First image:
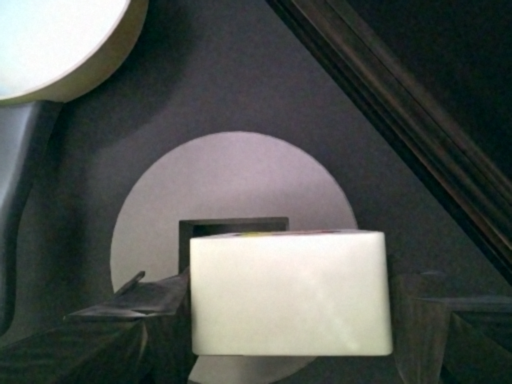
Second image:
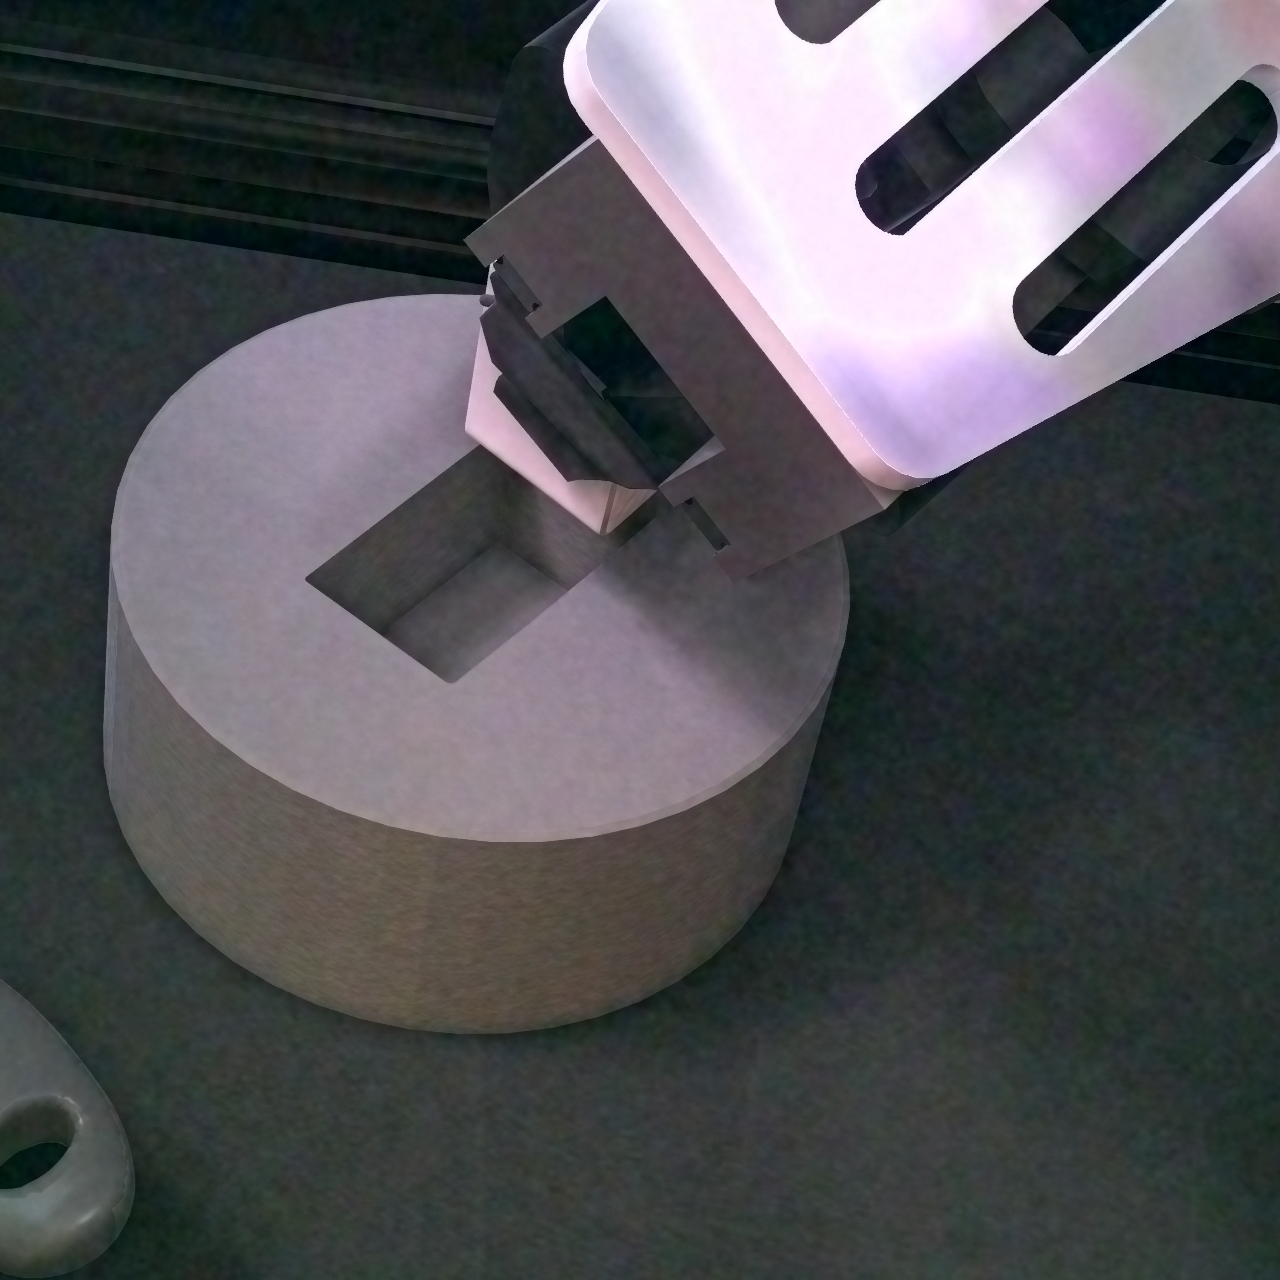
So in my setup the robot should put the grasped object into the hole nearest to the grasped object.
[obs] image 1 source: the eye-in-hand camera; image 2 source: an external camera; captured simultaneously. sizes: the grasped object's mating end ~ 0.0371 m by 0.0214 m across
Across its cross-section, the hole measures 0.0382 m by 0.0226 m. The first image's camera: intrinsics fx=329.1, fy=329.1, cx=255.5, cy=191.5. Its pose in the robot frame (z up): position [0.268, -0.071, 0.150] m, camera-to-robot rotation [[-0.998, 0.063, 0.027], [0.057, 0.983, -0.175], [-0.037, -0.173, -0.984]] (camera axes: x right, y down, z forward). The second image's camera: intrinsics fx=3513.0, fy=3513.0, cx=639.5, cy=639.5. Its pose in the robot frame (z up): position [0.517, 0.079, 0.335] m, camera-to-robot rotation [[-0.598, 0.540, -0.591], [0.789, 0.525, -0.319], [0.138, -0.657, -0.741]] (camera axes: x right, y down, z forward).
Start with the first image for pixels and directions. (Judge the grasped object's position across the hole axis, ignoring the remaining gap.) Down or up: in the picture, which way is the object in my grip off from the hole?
down

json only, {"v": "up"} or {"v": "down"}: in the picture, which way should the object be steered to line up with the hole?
{"v": "up"}

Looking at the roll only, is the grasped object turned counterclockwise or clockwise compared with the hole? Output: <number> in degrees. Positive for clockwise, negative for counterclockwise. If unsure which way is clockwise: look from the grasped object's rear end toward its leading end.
0

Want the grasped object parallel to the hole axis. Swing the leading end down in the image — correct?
yes

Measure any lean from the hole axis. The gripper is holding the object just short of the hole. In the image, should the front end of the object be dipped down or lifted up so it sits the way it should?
down

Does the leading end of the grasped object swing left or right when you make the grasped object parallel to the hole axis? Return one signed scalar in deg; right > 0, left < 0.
-5
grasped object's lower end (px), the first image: (291, 266)
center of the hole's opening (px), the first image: (234, 251)
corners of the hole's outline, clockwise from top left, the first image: (178, 220), (288, 216), (292, 283), (178, 287)
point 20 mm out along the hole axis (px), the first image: (226, 251)
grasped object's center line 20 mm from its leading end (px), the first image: (290, 278)
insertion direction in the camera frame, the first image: [0.04, 0.17, 0.98]
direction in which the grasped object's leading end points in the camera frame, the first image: [0.12, 0.09, 0.99]
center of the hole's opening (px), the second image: (485, 546)
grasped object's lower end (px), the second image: (632, 403)
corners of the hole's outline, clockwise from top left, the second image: (303, 579), (517, 415), (662, 514), (452, 686)
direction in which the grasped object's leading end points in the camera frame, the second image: [-0.15, 0.56, 0.81]
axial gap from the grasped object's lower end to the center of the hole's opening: 14.6 mm
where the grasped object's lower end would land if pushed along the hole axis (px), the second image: (615, 490)
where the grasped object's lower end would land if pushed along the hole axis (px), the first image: (288, 264)
